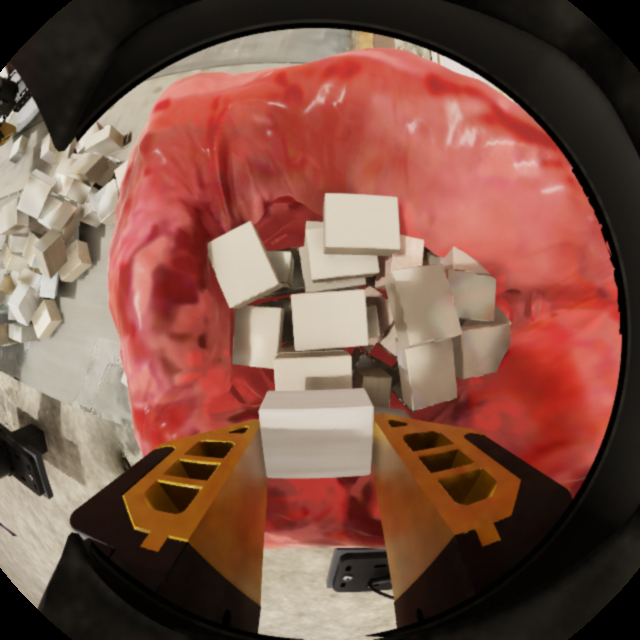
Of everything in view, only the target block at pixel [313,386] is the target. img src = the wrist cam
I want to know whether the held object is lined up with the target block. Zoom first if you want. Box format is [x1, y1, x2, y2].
[230, 310, 400, 480]
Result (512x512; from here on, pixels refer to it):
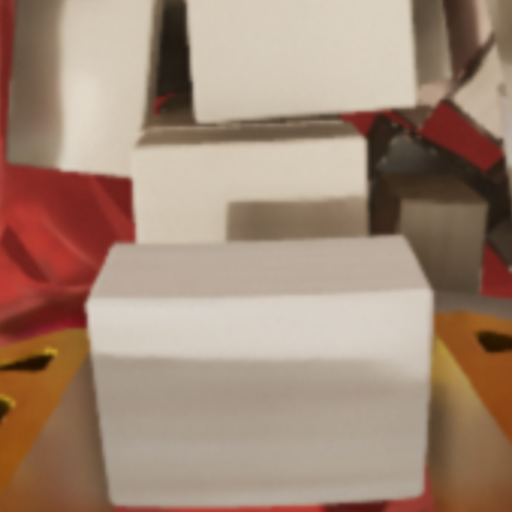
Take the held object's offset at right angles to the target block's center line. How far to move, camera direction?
7.6 mm toward the camera.
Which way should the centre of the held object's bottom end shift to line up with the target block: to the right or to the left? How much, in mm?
left, 0.6 mm
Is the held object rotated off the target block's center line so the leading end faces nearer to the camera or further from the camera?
nearer
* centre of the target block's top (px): (252, 230)
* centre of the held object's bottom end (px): (262, 339)
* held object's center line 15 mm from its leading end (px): (263, 400)
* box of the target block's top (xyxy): [128, 135, 371, 317]
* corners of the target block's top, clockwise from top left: (128, 146), (368, 135), (371, 307), (140, 317)
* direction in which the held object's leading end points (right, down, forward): [-0.02, -0.10, 0.99]
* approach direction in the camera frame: [-0.03, -0.03, 1.00]
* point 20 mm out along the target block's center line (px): (253, 271)
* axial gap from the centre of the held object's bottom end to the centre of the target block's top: 24.7 mm
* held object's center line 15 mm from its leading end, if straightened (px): (264, 391)
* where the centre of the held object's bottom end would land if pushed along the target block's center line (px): (258, 277)
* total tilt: 4°
